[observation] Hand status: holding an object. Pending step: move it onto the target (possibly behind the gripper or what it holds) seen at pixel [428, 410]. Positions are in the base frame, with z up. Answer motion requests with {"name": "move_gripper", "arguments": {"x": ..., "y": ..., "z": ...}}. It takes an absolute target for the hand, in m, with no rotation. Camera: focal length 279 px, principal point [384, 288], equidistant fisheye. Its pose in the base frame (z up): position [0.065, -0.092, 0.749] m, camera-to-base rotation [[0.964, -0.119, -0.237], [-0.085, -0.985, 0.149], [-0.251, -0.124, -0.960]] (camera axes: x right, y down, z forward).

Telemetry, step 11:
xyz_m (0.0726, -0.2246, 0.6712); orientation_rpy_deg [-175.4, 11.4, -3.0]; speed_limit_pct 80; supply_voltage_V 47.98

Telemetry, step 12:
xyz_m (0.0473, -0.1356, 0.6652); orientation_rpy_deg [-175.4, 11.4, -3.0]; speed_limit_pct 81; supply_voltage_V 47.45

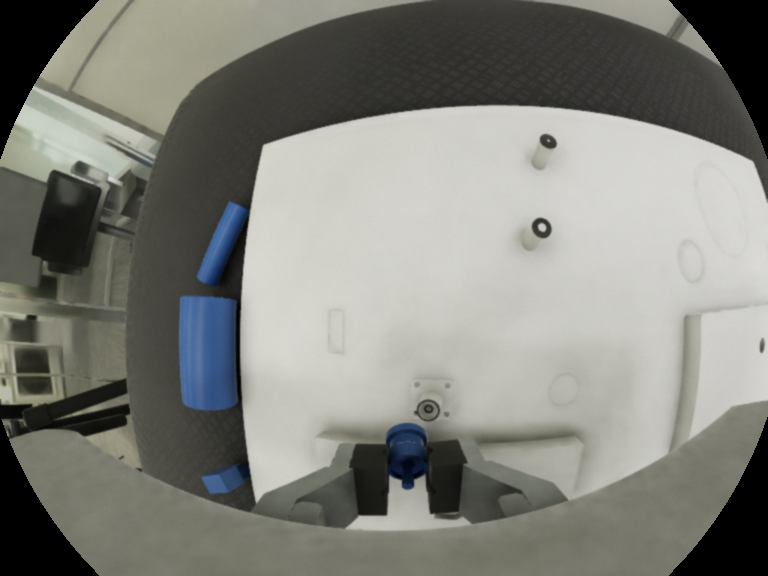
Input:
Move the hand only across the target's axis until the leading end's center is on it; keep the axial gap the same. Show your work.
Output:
Now at (0.0473, -0.1356, 0.6652)
Move by (0.0076, 0.0081, 0.0000)
x: 0.0473 + 0.0076 = 0.0549
y: -0.1356 + 0.0081 = -0.1275
z: 0.6652 + 0.0000 = 0.6652
Answer: {"name": "move_gripper", "arguments": {"x": 0.0549, "y": -0.1275, "z": 0.6652}}

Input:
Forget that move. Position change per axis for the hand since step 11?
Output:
(-0.0253, 0.0890, -0.0060)

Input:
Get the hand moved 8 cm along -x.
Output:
{"name": "move_gripper", "arguments": {"x": -0.0327, "y": -0.1356, "z": 0.6652}}
